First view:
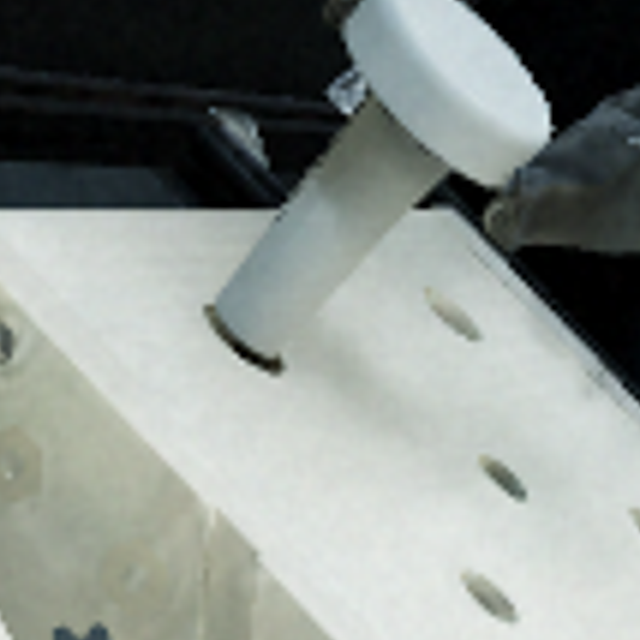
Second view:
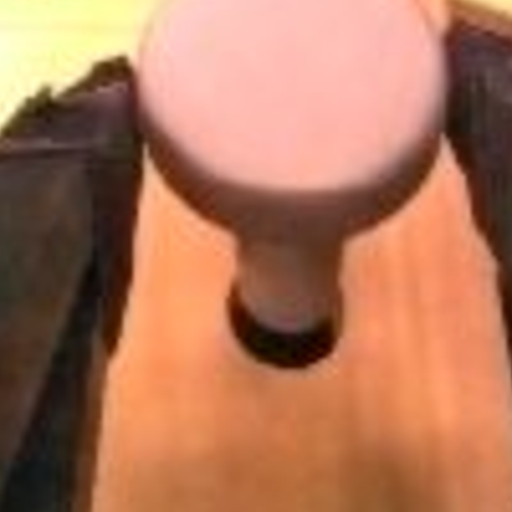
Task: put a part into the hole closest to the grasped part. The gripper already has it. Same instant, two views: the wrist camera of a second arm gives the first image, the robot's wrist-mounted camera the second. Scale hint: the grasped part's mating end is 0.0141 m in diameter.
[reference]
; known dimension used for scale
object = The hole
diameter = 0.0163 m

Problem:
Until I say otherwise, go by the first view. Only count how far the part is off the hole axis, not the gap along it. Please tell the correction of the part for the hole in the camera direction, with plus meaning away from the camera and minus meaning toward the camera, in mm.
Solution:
+2.1 mm
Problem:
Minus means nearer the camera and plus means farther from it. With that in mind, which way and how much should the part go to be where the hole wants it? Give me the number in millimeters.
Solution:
+2.1 mm
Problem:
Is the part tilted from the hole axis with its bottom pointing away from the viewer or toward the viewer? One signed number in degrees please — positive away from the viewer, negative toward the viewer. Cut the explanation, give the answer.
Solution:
4
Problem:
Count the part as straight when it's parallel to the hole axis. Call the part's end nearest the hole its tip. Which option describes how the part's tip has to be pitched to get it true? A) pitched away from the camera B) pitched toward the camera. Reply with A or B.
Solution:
B
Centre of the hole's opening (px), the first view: (245,338)
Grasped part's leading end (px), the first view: (247,326)
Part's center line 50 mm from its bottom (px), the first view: (447,82)
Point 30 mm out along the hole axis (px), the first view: (357,191)
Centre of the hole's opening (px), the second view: (286,308)
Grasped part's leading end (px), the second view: (287,284)
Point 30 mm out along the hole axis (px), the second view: (302,216)
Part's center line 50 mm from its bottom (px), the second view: (290,84)
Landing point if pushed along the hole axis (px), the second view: (286,291)
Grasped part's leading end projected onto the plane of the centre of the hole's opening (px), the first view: (238,338)
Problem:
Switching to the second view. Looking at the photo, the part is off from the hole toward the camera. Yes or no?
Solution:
No
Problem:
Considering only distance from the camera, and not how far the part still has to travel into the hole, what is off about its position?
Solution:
It is too far from the camera
